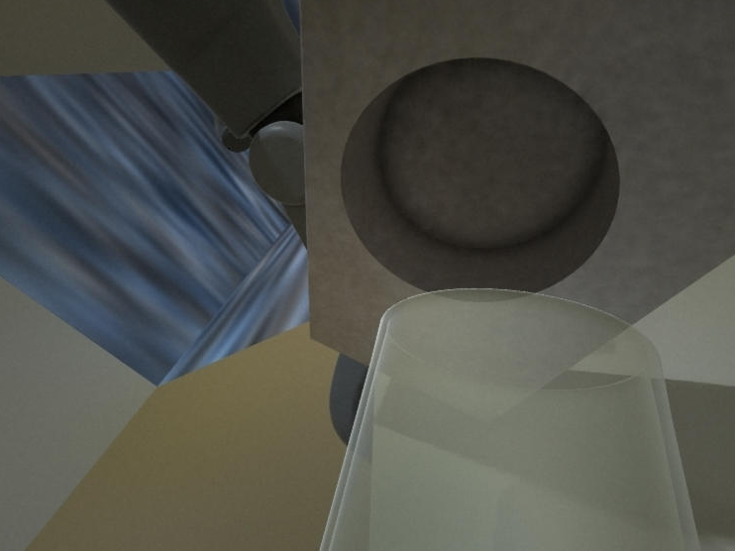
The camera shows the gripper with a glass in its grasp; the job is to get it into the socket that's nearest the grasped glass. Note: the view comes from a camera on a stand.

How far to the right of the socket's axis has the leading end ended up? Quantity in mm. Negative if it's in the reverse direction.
18.6

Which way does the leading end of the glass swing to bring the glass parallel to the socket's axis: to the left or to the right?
Right

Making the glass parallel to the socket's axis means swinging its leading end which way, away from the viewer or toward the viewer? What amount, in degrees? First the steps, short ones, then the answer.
If it were straight, the glass would be seen about 55° from end-on
It's seen about 69° from end-on
Its back end leans 69 - 55 = 14° away from the viewer, so its leading end points toward the viewer
Answer: Away, 14°

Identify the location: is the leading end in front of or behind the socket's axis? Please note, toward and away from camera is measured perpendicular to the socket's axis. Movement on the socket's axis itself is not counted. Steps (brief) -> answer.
Leading end at [496, 350], socket at [455, 211]
Gap along the axis ≈ 18.3 mm
Pushed straight in, it lands at [505, 300]
Its miss has a component of 75.7 px away from the viewer
Scale that way ≈ 2.75 px/mm
Offset = 75.7 / 2.75 = 27.5 mm
Answer: Behind
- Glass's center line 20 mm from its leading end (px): [492, 432]
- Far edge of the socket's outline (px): [441, 296]
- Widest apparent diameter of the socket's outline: 279 px
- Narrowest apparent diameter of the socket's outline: 243 px
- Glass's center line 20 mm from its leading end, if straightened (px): [484, 424]
